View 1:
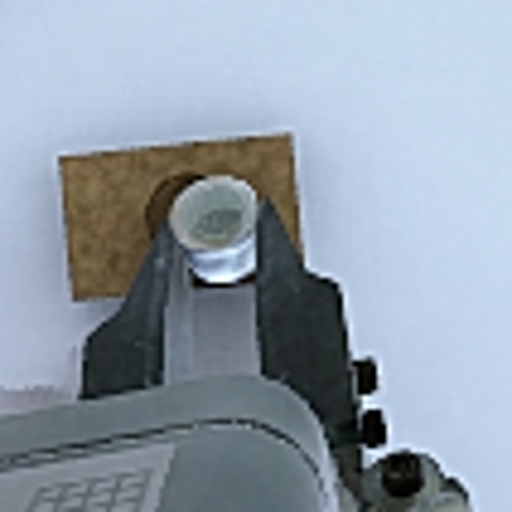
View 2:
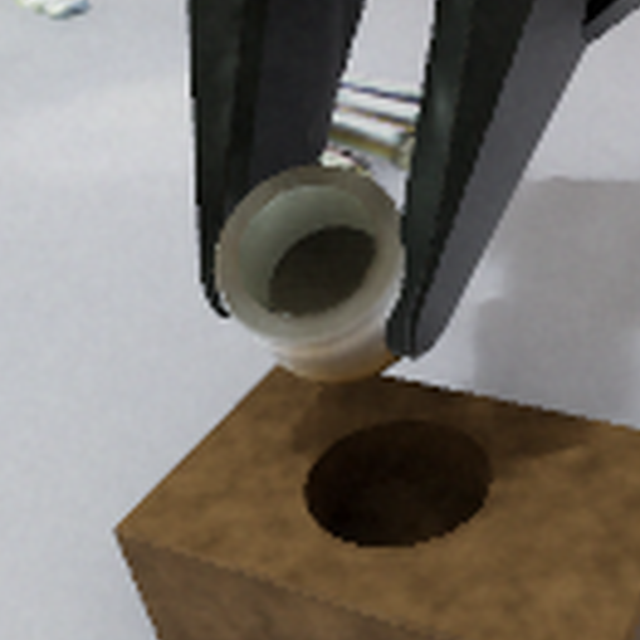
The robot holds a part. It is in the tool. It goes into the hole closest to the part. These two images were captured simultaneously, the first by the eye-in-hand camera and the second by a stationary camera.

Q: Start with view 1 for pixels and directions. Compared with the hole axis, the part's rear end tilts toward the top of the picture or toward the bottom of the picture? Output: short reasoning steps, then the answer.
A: Leading end at [228, 250]
10 mm back along its center line: [215, 217]
If it were straight, that would be at [226, 249]
The difference has a component of 32.5 px toward the top of the picture
At about 6.13 px/mm, that's 32.5 / 6.13 = 5.3 mm
Its rear end leans asin(5.3 / 10) = 32° that way, so its leading end points toward the bottom of the picture
So: Up

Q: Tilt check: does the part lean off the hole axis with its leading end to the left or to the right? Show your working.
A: Leading end at [228, 250]
10 mm back along its center line: [215, 217]
If it were straight, that would be at [226, 249]
The difference has a component of 11.2 px to the left
At about 6.07 px/mm, that's 11.2 / 6.07 = 1.8 mm
Its rear end leans asin(1.8 / 10) = 10° that way, so its leading end points to the right
So: Right

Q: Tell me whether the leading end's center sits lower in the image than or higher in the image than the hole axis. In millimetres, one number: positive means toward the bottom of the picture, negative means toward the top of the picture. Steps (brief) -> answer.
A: Leading end at [228, 250], hole at [189, 216]
Gap along the axis ≈ 11.1 mm
Pushed straight in, it lands at [229, 252]
Its miss has a component of 35.3 px toward the bottom of the picture
Scale that way ≈ 5.54 px/mm
Offset = 35.3 / 5.54 = 6.4 mm
So: 6.4

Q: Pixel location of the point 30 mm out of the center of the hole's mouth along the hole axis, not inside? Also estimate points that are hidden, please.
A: [177, 207]

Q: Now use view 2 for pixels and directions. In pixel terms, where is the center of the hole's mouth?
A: [397, 479]

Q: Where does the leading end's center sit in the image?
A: [349, 311]

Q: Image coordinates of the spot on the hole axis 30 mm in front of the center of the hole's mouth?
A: [342, 142]

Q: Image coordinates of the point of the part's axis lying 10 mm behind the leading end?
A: [313, 259]

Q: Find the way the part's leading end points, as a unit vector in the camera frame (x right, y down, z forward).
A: [0.20, 0.30, 0.93]

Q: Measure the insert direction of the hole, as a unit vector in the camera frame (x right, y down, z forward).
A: [0.10, 0.78, 0.61]

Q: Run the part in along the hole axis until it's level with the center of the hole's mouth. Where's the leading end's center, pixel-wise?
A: [368, 413]

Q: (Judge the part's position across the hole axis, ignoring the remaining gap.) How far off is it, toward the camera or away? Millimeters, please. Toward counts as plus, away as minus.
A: -9.7 mm

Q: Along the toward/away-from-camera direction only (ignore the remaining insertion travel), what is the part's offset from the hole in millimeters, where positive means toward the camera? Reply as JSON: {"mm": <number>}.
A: {"mm": -9.7}

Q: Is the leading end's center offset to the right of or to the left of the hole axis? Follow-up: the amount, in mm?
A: Left, 1.6 mm

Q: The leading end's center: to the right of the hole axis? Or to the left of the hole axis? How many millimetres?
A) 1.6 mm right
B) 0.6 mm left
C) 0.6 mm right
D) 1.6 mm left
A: D
